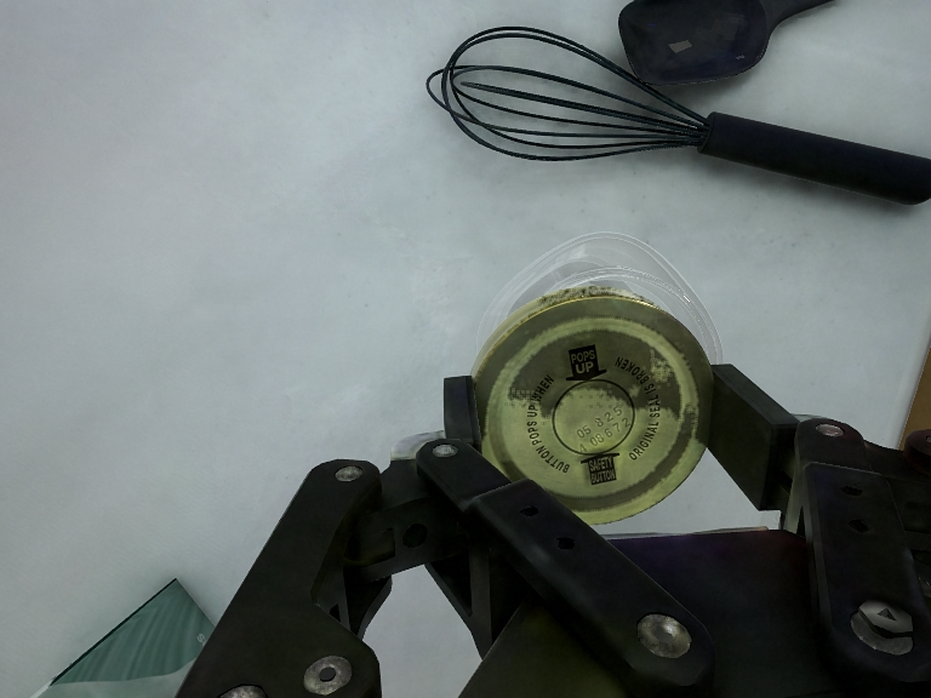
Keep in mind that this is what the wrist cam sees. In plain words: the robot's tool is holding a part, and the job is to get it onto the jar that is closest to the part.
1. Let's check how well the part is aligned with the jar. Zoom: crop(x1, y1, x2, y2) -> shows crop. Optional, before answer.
crop(350, 60, 850, 560)
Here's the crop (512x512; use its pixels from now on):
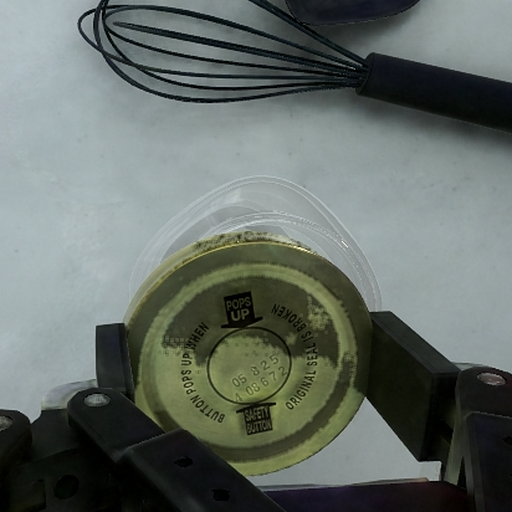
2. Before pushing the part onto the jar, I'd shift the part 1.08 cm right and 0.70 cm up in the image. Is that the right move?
No. Tilt the part's back end 8° left and 12° up in the image, pivoting on its leading end. Then make that move, and guide it straight on.
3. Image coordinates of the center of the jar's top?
[272, 317]
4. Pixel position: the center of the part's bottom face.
[239, 350]
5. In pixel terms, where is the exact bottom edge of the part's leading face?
[231, 457]
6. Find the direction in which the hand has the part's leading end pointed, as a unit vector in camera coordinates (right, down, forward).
[-0.04, -0.31, 0.95]
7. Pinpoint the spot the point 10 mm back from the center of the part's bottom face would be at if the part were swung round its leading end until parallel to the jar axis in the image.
[242, 357]
